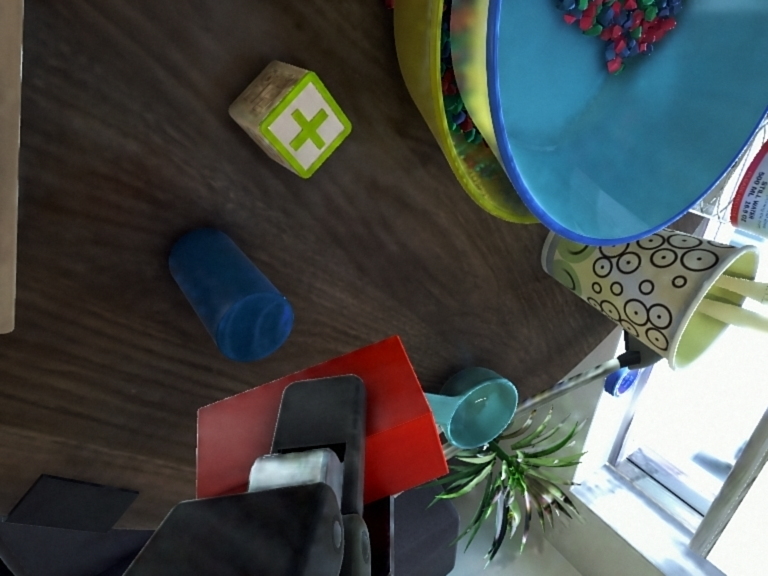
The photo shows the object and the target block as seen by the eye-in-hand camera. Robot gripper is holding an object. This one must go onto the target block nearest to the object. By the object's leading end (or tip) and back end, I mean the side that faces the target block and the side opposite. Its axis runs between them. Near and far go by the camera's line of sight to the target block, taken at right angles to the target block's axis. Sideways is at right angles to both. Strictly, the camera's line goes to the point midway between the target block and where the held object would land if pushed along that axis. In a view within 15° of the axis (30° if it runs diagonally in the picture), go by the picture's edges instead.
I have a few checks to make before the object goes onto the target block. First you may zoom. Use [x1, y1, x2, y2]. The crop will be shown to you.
[110, 206, 480, 576]
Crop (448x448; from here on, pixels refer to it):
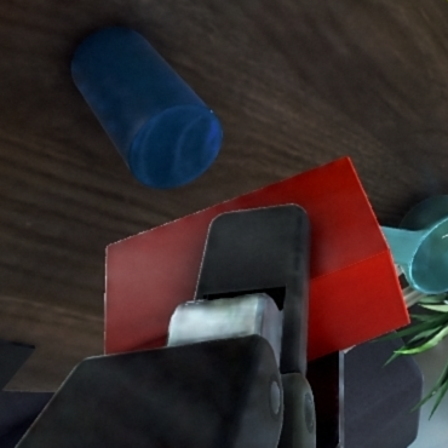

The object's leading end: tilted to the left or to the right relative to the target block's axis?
right

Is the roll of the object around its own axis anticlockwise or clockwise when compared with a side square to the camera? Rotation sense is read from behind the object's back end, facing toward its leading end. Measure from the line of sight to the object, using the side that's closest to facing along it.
anticlockwise
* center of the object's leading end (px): (247, 236)
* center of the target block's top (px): (177, 148)
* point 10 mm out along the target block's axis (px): (191, 165)

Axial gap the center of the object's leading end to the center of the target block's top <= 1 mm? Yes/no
no
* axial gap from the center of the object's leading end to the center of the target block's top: 43.7 mm
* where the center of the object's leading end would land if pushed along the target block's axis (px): (177, 147)
